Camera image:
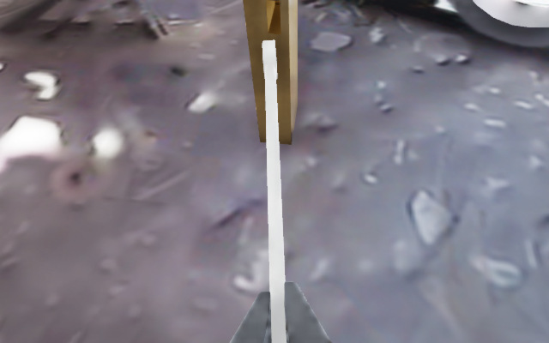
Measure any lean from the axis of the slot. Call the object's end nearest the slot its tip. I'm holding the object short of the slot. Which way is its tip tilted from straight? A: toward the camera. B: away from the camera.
B

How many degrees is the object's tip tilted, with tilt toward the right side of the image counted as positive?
-9°

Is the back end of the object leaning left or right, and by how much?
Right, 9°

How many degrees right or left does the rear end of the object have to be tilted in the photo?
9° left.

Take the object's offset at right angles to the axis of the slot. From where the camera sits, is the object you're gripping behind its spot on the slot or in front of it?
Behind

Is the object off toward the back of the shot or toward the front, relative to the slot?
Toward the back
